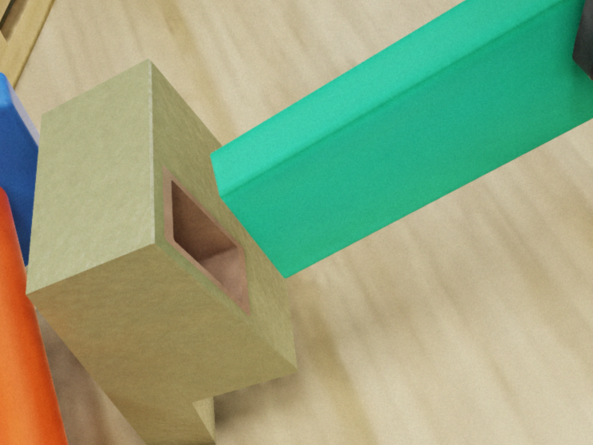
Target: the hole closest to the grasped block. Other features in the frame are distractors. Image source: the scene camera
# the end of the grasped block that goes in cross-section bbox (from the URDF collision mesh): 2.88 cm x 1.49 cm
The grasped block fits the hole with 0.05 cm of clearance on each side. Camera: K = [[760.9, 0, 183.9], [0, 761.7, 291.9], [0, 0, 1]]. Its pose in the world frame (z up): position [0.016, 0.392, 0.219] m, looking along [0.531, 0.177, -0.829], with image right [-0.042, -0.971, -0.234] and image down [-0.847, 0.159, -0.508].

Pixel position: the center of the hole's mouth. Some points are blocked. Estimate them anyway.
[208, 244]
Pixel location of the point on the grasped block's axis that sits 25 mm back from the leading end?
[353, 159]
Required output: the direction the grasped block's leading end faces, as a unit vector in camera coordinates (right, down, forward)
[-0.84, 0.45, 0.31]
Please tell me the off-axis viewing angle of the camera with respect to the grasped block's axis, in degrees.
78.6
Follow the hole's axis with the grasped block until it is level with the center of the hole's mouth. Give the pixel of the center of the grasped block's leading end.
[206, 234]
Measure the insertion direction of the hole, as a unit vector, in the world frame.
[0.00, 0.95, -0.31]
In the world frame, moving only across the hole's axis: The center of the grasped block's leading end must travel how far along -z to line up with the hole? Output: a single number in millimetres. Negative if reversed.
+0.4
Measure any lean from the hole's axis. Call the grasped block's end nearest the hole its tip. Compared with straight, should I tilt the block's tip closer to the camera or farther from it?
Farther from the camera.
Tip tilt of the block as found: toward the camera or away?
As found, the tip is tilted 7.3° toward the camera.
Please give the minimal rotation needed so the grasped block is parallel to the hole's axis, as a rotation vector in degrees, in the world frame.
[-1, -3, -10]
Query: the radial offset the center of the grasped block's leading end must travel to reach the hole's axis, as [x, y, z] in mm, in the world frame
[-2.3, -0.1, -0.4]
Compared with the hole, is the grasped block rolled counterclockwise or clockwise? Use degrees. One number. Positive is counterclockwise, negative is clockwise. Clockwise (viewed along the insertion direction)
-9.1
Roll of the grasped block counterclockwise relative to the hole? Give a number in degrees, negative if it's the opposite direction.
-9.1
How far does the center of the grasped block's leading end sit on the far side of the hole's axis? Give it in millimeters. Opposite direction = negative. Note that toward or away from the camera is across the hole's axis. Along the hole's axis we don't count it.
+1.1
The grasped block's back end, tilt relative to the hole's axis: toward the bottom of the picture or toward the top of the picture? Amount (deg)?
7.4 degrees up
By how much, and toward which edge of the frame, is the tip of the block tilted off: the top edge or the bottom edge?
7.4° toward the bottom edge
